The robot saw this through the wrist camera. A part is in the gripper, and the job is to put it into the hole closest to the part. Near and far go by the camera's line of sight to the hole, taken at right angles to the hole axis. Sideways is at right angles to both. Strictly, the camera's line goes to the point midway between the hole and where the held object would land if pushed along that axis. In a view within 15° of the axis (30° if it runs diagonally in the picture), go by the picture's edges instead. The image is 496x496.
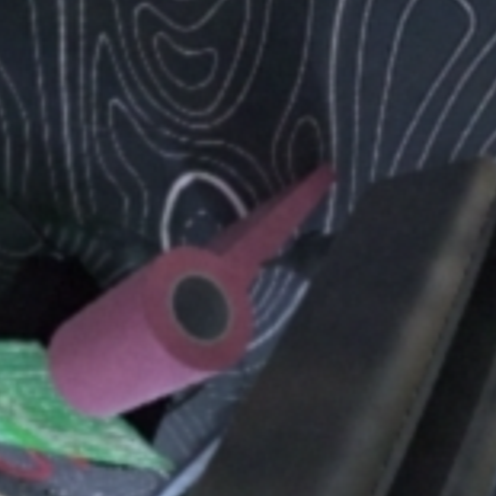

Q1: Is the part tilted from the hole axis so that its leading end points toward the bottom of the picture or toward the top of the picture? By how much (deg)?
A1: up, 12°

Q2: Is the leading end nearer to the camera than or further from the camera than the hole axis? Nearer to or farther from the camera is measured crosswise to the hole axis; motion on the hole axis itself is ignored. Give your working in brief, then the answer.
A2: Leading end at x=258, y=265, hole at x=201, y=307
Gap along the axis ≈ 20.6 mm
Pushed straight in, it lands at x=204, y=296
Its miss has a component of 8.2 px further from the camera
Scale that way ≈ 3.4 px/mm
Offset = 8.2 / 3.4 = 2.4 mm
=> further

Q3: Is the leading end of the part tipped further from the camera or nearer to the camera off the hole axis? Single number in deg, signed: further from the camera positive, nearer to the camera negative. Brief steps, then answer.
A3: Leading end at x=258, y=265
20 mm back along its center line: x=318, y=256
If it were straight, that would be at x=322, y=229
The difference has a component of 13.9 px nearer to the camera
At about 3.46 px/mm, that's 13.9 / 3.46 = 4.0 mm
Its rear end leans asin(4.0 / 20) = 12° that way, so its leading end points further from the camera
=> 12
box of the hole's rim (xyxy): [172, 275, 228, 340]
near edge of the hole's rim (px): x=177, y=321
